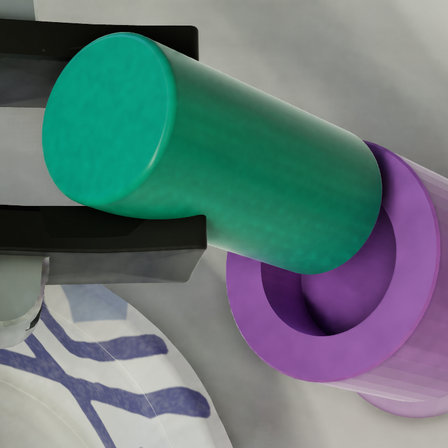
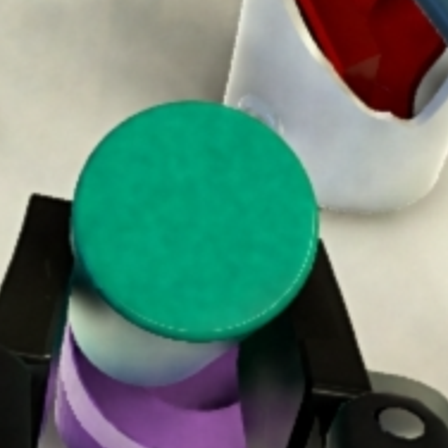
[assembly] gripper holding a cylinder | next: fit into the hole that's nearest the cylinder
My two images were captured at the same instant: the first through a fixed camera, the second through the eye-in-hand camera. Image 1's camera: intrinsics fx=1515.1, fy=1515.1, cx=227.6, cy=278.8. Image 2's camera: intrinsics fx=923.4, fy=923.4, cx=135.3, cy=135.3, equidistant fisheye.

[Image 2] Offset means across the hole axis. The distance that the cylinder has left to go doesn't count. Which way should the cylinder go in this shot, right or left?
It should go right.

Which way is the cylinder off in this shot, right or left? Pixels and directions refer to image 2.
It's off to the left.

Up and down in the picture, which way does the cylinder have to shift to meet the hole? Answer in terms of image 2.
Down

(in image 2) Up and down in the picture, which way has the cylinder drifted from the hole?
Up

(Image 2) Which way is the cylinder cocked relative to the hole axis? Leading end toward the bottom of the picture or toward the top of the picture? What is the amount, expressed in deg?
up, 3 deg

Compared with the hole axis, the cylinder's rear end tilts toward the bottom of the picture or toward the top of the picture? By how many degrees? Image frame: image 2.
down, 3 deg

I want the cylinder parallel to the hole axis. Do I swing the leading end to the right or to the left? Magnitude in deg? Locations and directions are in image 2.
left, 2 deg

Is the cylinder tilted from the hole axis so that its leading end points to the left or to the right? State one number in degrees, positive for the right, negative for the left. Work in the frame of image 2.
2
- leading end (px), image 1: [320, 201]
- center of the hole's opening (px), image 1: [326, 258]
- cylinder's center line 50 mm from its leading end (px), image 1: [147, 134]
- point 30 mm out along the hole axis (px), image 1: [238, 228]
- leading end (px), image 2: [149, 306]
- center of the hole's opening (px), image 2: [200, 329]
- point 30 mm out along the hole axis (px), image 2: [237, 289]
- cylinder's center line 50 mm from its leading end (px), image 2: [186, 238]
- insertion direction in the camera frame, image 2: [-0.11, 0.39, 0.91]
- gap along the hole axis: 0.36 cm
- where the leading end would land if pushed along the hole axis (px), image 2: [146, 311]
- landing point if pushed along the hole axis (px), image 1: [329, 205]

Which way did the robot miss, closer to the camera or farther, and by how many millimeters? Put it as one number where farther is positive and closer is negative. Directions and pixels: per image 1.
+3.5 mm
